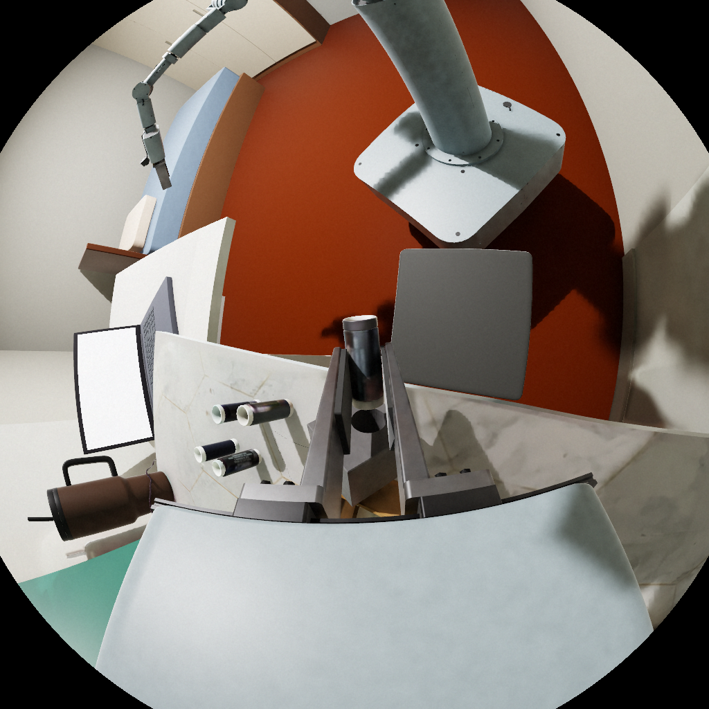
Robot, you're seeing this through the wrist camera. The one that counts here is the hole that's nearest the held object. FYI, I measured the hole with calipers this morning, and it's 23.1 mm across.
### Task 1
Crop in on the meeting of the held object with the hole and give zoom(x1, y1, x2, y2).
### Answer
zoom(240, 300, 460, 520)
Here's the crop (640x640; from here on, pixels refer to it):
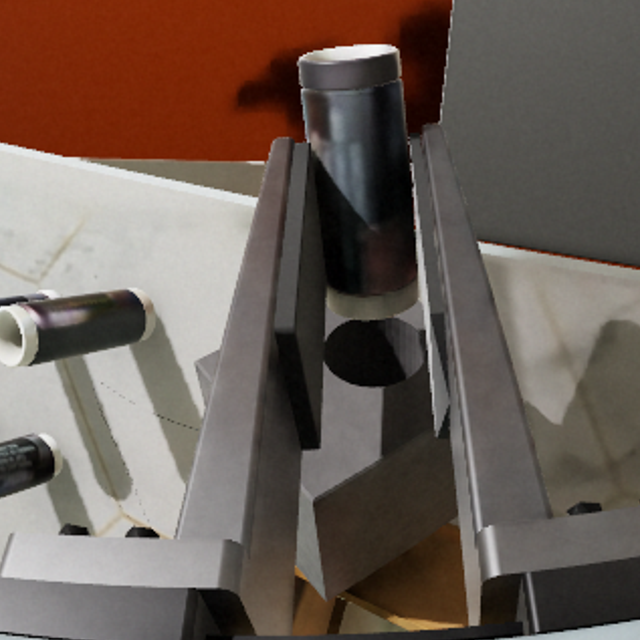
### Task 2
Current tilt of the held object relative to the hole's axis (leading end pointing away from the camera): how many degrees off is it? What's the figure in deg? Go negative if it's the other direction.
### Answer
-16
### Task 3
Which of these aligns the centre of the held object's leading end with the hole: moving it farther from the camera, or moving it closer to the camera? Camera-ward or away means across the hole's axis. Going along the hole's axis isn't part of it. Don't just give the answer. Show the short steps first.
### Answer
Leading end at [373, 300], hole at [374, 349]
Gap along the axis ≈ 17.3 mm
Pushed straight in, it lands at [375, 358]
Its miss has a component of 8.4 px closer to the camera
Scale that way ≈ 3.16 px/mm
Offset = 8.4 / 3.16 = 2.7 mm
Answer: farther
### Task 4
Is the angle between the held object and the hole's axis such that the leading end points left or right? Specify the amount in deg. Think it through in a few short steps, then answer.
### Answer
Leading end at [373, 300]
50 mm back along its center line: [349, 61]
If it were straight, that would be at [365, 83]
The difference has a component of 15.5 px left
At about 5.51 px/mm, that's 15.5 / 5.51 = 2.8 mm
Its rear end leans asin(2.8 / 50) = 3° that way, so its leading end points right
Answer: 3 deg right
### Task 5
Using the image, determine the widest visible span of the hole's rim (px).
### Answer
103
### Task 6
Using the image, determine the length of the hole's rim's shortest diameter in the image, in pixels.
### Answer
72
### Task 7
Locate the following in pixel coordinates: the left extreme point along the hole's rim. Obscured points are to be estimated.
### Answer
[322, 351]
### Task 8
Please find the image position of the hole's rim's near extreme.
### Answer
[375, 387]
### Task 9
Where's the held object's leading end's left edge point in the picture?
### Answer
[327, 304]
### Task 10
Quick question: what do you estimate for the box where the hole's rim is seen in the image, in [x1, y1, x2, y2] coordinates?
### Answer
[322, 314, 426, 387]
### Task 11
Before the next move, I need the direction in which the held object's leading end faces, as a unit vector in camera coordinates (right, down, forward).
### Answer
[0.11, 0.96, 0.27]
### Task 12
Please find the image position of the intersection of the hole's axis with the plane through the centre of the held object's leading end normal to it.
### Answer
[372, 291]
